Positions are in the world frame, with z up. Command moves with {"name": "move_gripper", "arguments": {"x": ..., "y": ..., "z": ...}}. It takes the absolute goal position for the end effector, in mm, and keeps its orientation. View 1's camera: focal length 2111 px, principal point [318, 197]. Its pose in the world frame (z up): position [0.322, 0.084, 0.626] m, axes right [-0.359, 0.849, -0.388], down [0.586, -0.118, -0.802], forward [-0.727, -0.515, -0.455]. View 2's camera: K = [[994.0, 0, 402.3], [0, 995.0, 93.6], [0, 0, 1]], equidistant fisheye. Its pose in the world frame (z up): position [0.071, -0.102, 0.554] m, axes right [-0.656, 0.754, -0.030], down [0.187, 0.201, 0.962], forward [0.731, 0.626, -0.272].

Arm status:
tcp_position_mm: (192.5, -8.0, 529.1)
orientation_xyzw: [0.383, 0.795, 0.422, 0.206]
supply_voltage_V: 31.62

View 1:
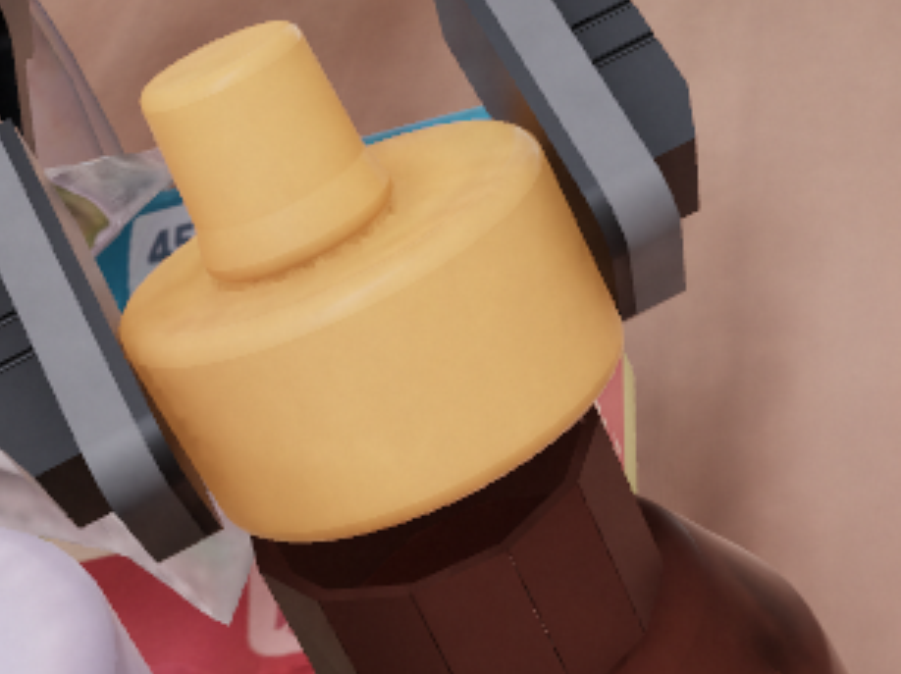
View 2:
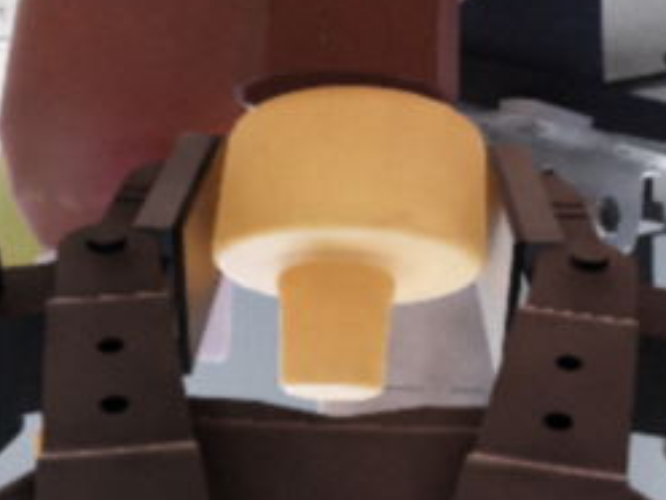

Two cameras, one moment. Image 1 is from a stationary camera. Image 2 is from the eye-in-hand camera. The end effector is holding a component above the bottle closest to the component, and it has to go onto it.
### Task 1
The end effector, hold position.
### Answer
{"name": "move_gripper", "arguments": {"x": 192.5, "y": -8.0, "z": 529.1}}

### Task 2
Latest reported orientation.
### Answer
[0.383, 0.795, 0.422, 0.206]
